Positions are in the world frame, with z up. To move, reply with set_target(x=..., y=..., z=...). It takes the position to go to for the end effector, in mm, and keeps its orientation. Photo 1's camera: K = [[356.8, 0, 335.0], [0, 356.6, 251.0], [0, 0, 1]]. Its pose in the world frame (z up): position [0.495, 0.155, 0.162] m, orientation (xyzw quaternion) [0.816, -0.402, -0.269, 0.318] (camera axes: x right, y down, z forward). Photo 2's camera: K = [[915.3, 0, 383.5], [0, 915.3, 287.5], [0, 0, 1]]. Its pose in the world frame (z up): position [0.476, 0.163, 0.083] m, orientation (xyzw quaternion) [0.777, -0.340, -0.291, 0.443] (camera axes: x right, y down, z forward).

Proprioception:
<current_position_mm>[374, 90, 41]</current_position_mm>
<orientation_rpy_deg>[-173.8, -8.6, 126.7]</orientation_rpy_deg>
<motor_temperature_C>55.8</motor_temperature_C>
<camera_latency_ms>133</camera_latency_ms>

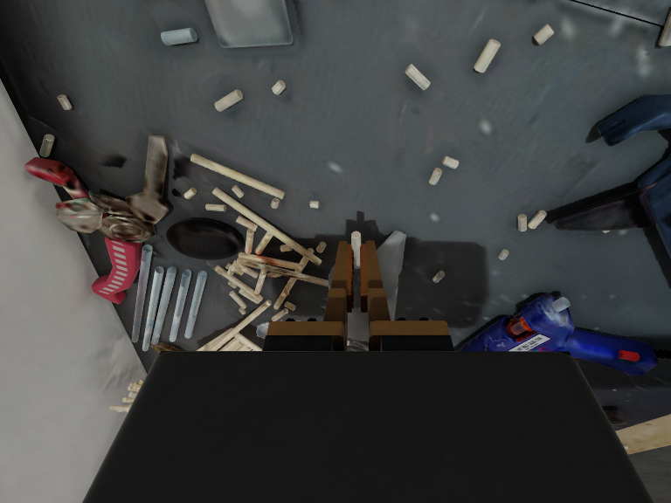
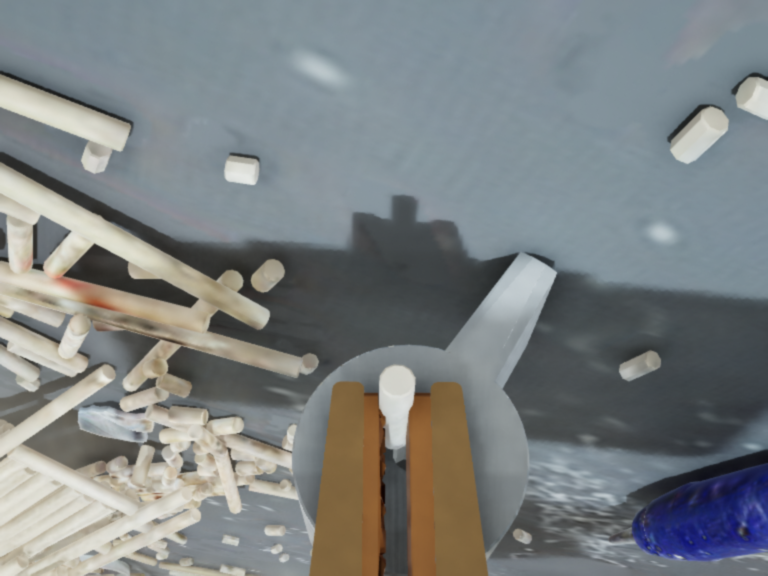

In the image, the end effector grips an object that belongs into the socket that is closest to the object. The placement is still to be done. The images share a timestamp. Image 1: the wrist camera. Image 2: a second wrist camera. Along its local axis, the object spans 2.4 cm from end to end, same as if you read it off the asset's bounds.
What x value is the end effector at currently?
374
